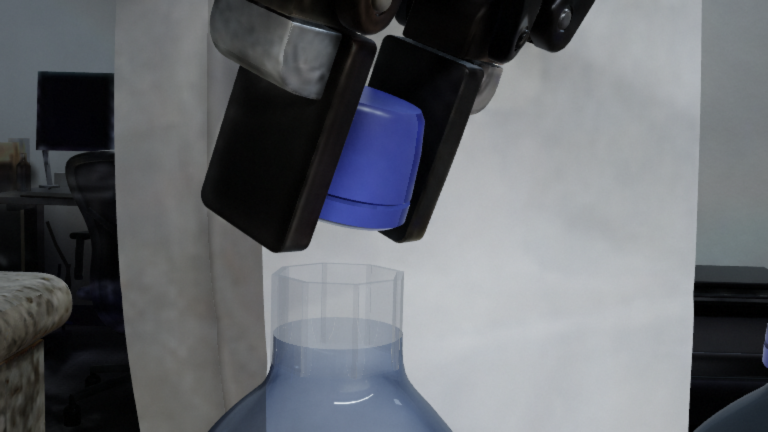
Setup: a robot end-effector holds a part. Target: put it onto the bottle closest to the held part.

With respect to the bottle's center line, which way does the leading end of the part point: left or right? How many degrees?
15° left
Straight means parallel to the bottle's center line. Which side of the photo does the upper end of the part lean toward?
The right.
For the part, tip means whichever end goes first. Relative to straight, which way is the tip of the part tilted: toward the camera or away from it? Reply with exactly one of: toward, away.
away
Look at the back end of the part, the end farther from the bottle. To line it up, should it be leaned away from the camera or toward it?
Away
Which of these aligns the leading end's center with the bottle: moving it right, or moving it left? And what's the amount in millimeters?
3.3 mm right
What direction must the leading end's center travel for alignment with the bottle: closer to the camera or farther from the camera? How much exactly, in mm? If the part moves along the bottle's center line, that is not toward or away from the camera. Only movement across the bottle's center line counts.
0.8 mm farther
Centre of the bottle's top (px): [339, 272]
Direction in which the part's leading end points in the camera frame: [-0.29, 0.92, 0.26]
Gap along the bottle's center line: 14.0 mm
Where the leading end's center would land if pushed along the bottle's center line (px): [322, 273]
